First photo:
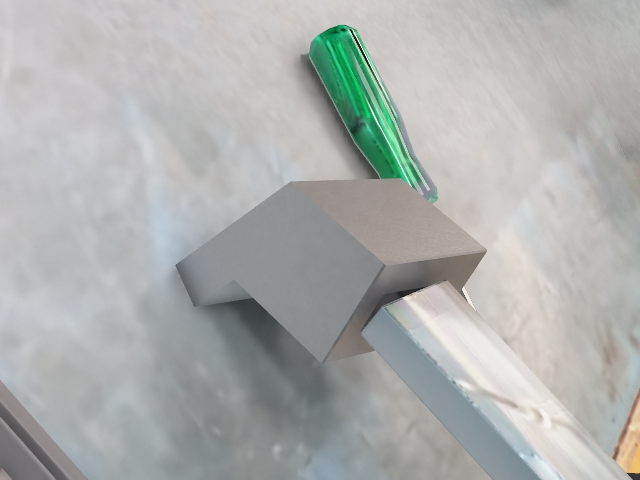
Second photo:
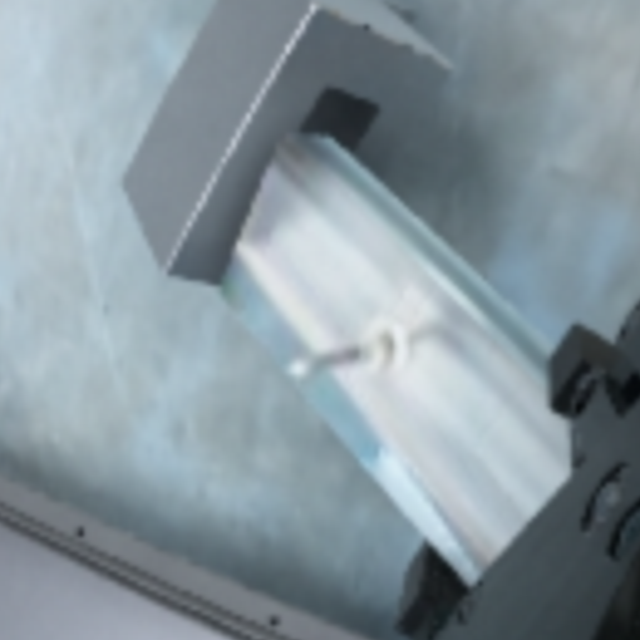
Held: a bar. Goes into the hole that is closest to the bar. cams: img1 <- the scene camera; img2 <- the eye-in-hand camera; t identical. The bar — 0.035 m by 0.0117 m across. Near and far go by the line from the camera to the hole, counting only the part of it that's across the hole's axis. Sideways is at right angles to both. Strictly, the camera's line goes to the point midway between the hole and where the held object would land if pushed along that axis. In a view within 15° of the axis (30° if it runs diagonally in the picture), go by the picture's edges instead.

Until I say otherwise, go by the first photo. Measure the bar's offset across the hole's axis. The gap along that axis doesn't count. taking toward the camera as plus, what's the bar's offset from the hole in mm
+9.2 mm
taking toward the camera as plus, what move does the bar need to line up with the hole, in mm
-9.2 mm
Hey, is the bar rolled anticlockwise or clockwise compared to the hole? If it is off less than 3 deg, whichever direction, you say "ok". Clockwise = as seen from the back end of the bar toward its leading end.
anticlockwise
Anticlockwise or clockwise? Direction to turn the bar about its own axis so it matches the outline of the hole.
clockwise
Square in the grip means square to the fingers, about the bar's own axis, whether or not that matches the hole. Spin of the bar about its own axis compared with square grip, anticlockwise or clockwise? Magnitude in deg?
6 deg anticlockwise
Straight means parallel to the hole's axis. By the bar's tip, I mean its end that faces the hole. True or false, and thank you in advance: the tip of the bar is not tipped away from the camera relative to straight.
True
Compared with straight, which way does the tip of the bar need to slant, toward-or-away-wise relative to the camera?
Away from the camera
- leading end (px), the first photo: (402, 303)
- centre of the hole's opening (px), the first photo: (405, 306)
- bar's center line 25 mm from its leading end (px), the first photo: (464, 370)
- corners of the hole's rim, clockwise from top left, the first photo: (383, 294), (449, 282), (425, 318), (359, 332)
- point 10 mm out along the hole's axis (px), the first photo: (431, 329)
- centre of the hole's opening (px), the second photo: (305, 177)
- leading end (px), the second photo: (271, 213)
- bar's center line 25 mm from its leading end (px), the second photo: (338, 285)
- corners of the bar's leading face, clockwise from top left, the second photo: (282, 127), (332, 136), (262, 291), (213, 289)
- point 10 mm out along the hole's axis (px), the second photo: (324, 203)
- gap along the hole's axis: 2.1 mm
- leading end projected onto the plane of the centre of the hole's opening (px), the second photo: (267, 208)
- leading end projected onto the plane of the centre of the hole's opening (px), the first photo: (397, 298)
